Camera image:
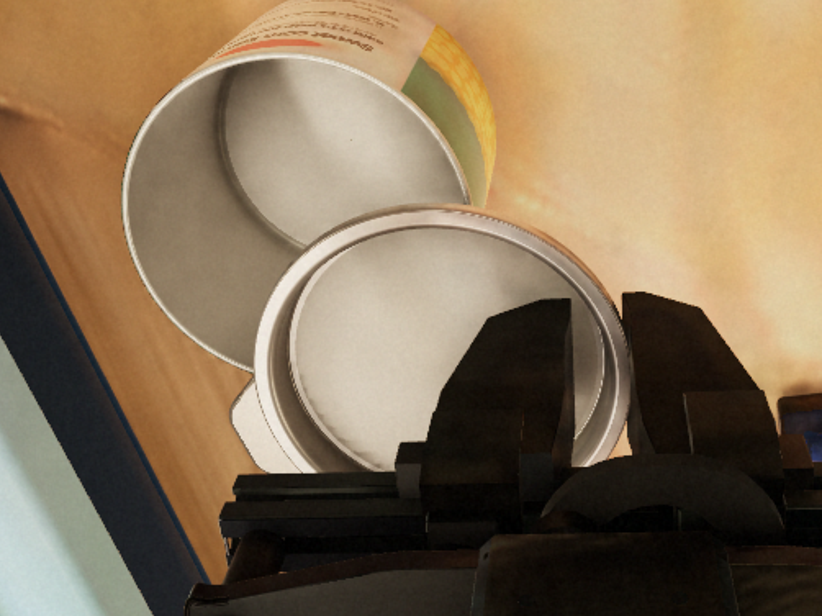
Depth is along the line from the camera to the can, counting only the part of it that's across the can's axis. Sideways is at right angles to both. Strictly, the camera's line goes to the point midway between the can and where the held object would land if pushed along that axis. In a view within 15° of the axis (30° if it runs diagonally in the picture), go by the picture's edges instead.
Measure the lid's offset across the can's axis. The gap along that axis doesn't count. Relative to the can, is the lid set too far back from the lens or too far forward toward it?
Too far back from the lens, 9.4 mm.

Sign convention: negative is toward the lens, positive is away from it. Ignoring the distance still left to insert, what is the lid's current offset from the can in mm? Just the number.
9.4

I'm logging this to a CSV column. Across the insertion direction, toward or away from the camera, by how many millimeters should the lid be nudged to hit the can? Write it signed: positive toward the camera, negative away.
9.4

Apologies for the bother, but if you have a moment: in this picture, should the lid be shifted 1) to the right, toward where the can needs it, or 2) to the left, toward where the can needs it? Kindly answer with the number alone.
2

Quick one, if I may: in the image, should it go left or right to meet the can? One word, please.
left

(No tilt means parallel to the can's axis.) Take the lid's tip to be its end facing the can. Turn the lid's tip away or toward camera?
away

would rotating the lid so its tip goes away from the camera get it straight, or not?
yes

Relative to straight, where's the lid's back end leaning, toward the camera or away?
It's leaning away from the camera.
